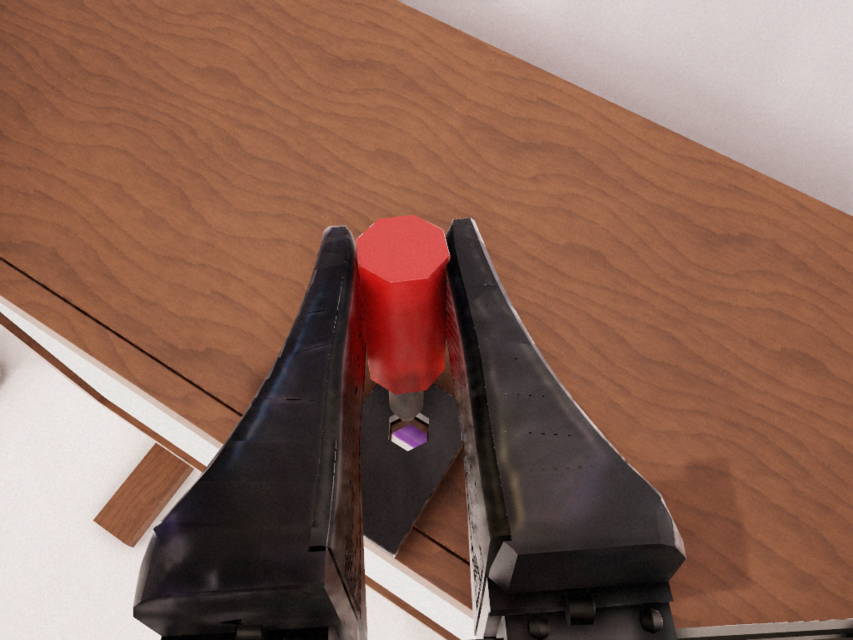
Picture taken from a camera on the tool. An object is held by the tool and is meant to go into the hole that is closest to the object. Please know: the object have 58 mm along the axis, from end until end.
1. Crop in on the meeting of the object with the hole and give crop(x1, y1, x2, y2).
crop(350, 330, 520, 500)
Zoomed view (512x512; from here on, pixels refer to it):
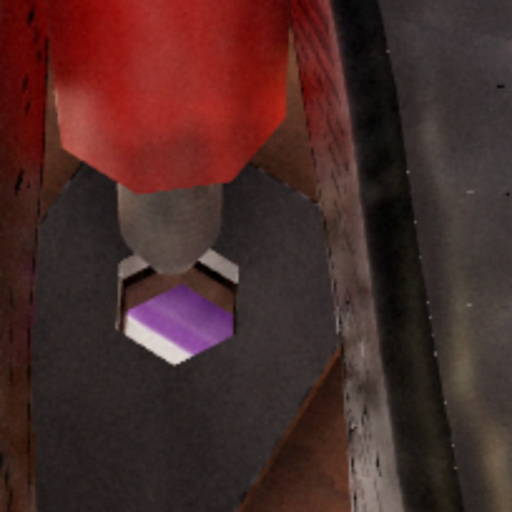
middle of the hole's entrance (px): (177, 297)
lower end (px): (171, 253)
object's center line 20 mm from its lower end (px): (167, 113)
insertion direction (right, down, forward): [-0.02, 0.42, 0.91]
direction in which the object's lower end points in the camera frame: [-0.01, 0.62, 0.79]
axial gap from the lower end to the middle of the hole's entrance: 2.0 mm
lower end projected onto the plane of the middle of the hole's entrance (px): (171, 260)
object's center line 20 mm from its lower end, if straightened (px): (170, 170)

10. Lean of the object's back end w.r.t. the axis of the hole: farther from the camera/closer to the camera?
farther

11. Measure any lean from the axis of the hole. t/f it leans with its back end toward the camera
false

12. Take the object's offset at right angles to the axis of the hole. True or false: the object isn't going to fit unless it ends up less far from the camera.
True

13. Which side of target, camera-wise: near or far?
Far.

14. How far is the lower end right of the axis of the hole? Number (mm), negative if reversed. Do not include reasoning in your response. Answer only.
-0.5
